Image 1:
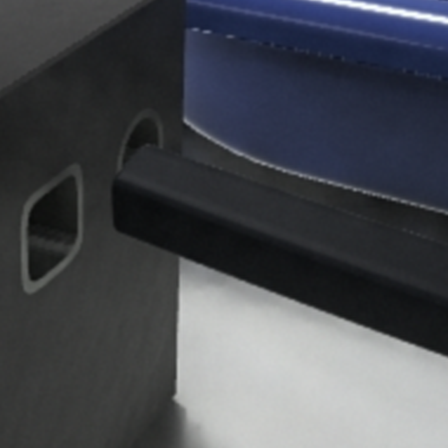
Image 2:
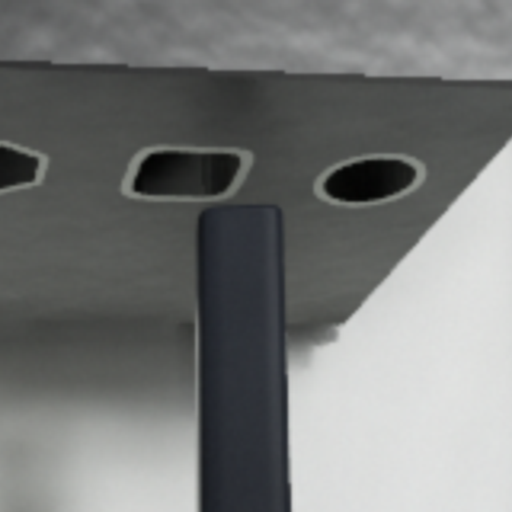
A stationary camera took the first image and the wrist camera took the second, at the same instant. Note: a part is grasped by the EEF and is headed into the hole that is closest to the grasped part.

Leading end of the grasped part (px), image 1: (127, 186)
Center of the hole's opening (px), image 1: (53, 228)
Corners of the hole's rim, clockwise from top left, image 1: (26, 208), (77, 169), (78, 247), (28, 290)
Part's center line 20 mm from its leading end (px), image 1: (283, 237)
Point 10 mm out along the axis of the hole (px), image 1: (126, 248)
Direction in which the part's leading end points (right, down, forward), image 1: [-0.87, -0.27, 0.41]
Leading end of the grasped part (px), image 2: (237, 216)
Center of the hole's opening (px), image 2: (186, 175)
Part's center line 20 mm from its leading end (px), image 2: (241, 389)
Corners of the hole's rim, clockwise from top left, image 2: (146, 150), (247, 154), (222, 197), (128, 194)
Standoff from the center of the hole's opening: 0.8 cm
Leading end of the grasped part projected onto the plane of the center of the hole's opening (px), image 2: (235, 153)
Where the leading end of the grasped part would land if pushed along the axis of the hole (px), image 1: (71, 173)

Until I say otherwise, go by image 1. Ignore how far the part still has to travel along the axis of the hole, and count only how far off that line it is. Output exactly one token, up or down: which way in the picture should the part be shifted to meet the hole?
down

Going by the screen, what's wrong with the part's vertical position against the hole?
It's high

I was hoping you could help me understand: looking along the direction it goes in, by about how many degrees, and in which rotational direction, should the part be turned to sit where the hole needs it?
9° clockwise

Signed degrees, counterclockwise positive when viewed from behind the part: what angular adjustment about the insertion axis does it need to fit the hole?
-9

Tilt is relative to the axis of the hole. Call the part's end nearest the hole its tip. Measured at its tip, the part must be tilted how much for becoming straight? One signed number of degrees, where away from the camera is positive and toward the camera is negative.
+3°

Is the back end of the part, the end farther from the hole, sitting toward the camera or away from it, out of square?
Away from it

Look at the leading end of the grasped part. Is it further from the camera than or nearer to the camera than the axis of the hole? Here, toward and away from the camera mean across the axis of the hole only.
Further

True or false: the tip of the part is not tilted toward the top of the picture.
False
